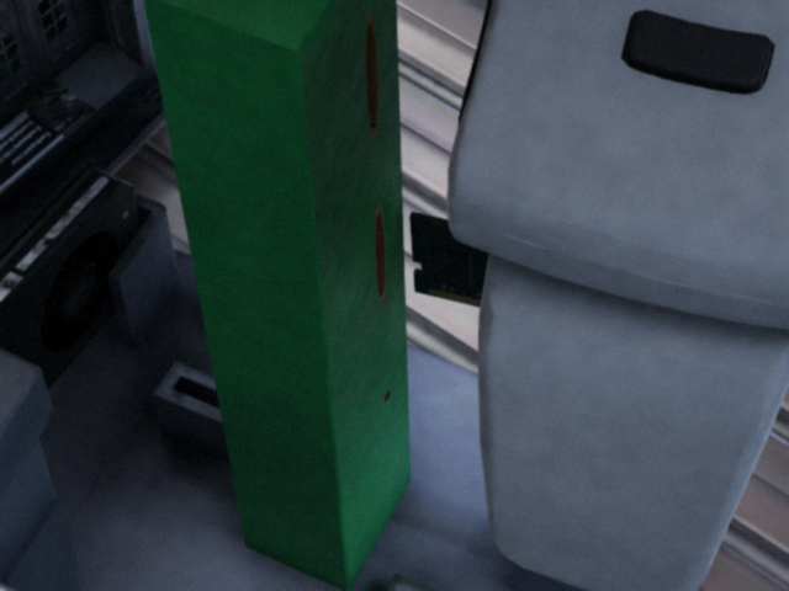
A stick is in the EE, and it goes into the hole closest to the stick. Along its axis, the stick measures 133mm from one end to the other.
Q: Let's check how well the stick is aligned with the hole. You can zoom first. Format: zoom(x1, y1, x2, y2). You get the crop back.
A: zoom(300, 130, 500, 330)
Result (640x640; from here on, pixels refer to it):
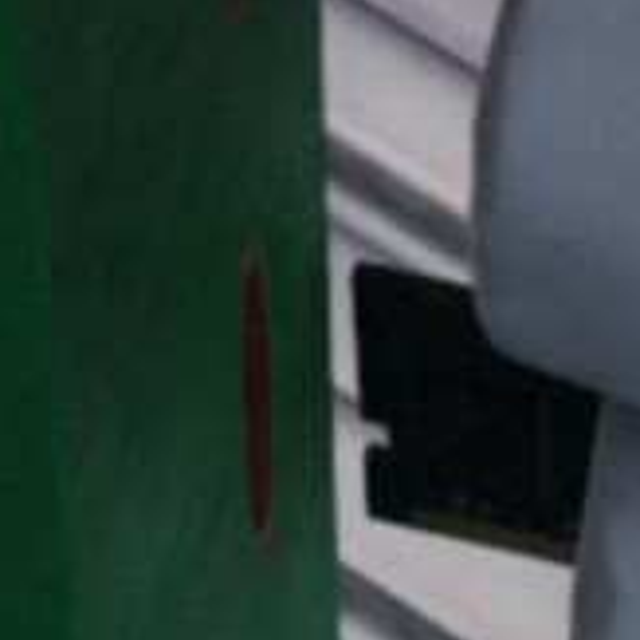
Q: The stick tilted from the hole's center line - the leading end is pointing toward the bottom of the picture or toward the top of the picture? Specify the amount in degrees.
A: down, 8°
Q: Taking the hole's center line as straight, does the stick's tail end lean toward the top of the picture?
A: yes
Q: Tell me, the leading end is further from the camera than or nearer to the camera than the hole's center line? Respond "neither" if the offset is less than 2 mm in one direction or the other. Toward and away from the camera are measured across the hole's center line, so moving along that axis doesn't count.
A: further
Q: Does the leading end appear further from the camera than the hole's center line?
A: yes
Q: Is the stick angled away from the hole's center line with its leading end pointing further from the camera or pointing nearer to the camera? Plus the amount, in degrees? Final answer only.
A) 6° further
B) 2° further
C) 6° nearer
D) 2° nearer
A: D
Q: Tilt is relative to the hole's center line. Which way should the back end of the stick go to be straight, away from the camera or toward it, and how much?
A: Toward the camera, 2 degrees.
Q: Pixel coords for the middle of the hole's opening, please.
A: [257, 401]
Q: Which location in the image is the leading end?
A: [360, 392]
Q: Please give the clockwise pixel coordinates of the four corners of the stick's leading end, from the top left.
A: [354, 262], [372, 499], [366, 515], [348, 278]
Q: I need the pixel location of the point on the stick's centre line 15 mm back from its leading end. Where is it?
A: [554, 439]
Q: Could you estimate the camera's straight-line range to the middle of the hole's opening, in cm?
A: 45.5 cm
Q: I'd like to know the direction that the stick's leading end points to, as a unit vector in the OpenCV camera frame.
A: [-0.95, -0.24, 0.22]
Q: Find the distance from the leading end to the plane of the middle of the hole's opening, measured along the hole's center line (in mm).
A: 3.0 mm
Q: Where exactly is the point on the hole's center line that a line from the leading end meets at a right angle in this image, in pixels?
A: [294, 415]
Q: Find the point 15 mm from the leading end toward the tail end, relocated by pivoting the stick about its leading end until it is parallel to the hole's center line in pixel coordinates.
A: [544, 465]
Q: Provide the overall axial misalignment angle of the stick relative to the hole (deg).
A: 8°
